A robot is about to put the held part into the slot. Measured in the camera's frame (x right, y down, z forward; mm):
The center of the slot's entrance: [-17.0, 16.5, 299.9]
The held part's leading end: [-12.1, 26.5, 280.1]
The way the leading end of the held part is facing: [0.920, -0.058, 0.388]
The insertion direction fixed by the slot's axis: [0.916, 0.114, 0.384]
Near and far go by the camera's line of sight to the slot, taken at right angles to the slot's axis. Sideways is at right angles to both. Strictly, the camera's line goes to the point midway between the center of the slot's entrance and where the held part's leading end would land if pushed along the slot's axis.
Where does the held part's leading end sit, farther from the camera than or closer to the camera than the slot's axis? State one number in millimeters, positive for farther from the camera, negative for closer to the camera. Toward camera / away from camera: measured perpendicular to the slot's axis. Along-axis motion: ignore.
-20
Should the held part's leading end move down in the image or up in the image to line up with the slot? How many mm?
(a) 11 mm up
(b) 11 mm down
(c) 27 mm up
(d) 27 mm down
a
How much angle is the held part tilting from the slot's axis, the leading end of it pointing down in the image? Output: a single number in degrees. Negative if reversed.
-9.9
